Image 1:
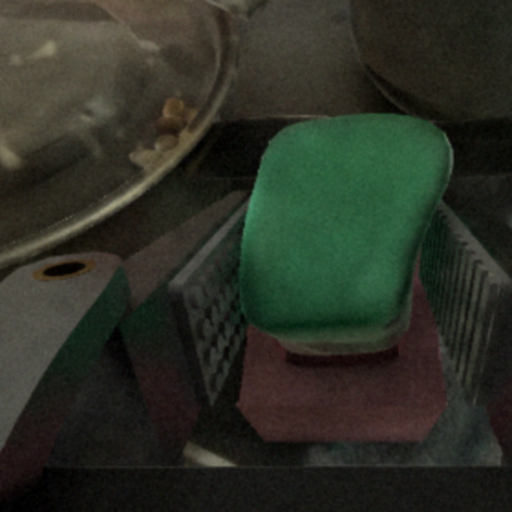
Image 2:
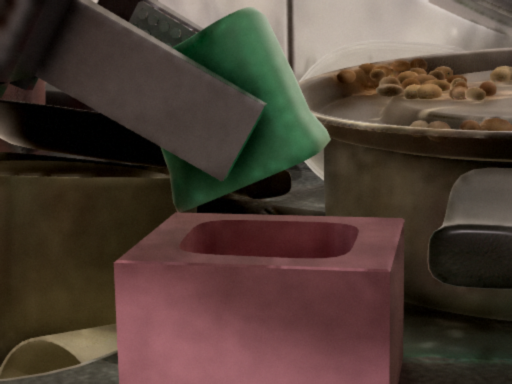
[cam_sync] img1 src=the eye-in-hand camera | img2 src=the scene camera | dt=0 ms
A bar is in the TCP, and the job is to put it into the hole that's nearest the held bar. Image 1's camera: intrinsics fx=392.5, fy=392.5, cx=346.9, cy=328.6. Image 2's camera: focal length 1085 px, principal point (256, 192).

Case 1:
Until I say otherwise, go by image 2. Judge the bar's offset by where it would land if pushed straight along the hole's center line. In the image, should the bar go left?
No

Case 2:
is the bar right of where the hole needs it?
no

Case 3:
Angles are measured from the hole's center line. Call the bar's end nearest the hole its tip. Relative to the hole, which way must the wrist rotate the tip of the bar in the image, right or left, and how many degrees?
Left, 23 degrees

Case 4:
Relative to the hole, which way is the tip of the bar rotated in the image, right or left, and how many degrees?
Right, 23 degrees

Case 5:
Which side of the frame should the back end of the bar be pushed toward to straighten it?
Right

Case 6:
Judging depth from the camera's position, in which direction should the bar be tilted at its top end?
Toward the camera's position
